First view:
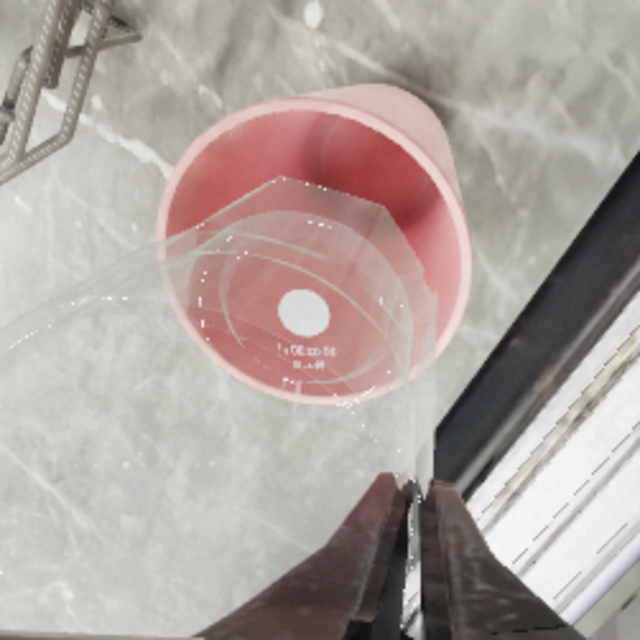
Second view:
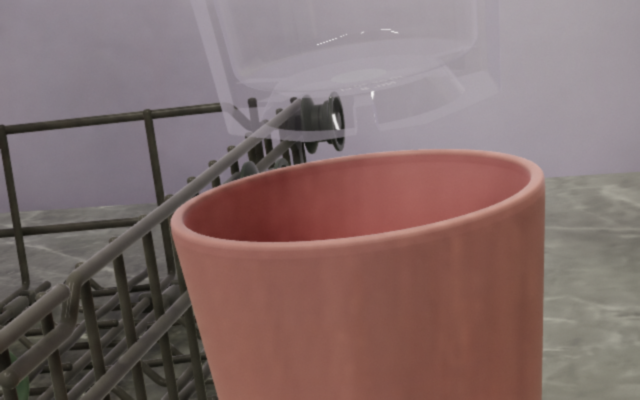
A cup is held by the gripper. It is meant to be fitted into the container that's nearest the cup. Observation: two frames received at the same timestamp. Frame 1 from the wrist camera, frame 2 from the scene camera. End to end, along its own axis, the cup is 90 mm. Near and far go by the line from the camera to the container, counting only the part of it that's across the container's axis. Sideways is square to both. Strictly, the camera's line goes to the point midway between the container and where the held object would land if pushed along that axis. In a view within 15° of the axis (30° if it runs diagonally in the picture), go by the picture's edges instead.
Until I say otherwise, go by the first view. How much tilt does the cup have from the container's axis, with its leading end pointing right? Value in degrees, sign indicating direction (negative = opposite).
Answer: +0.3
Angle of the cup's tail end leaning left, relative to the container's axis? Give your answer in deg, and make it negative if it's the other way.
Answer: +0.3
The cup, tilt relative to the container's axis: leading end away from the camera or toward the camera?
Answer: toward
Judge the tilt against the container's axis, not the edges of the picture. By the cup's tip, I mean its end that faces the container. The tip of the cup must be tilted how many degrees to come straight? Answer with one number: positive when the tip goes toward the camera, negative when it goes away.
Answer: -3.7°
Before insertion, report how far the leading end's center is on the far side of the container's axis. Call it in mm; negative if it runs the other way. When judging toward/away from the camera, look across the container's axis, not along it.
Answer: 0
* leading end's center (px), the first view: (310, 302)
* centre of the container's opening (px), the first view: (312, 265)
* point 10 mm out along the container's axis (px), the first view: (304, 277)
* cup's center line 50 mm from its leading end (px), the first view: (251, 403)
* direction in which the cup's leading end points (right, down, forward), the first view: [0.13, -0.51, 0.85]
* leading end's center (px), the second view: (362, 102)
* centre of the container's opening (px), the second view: (355, 191)
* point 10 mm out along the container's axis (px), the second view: (350, 149)
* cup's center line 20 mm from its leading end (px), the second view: (349, 16)
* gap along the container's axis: 21 mm
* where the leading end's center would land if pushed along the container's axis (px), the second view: (374, 190)
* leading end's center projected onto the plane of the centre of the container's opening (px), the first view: (325, 274)
